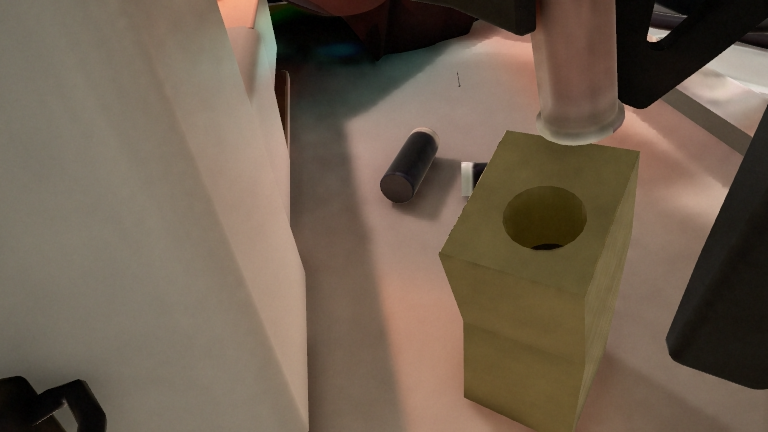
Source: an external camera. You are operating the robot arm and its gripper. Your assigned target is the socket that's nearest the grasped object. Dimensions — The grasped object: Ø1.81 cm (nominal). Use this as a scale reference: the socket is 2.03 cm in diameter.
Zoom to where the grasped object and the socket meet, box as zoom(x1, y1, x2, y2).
zoom(400, 40, 750, 390)
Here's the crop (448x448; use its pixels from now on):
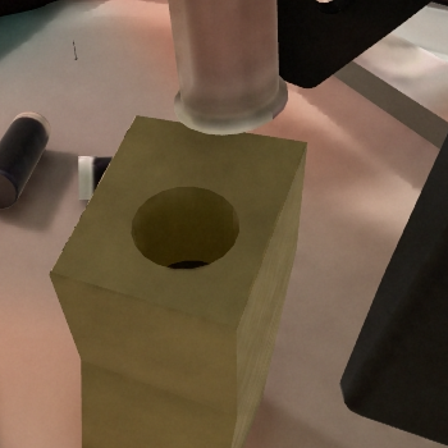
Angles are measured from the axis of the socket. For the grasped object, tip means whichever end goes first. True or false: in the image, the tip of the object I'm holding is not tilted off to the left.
True
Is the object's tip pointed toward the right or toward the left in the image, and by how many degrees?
Toward the right, 2°
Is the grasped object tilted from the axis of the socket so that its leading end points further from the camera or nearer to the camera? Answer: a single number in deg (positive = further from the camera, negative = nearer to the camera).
-9
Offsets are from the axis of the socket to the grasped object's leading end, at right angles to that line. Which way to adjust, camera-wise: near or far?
Near.
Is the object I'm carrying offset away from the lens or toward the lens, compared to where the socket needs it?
It's offset away from the lens.
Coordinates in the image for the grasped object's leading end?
[230, 104]
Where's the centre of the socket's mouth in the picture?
[184, 226]
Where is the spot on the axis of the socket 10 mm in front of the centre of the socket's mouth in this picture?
[180, 193]
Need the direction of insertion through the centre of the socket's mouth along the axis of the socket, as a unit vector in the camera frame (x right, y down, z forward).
[0.28, 0.61, 0.74]
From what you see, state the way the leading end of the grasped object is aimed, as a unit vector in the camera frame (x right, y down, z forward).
[0.29, 0.72, 0.63]
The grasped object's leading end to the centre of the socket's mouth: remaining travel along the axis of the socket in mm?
24.9 mm
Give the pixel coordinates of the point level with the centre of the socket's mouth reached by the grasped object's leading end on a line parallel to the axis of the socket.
[231, 197]
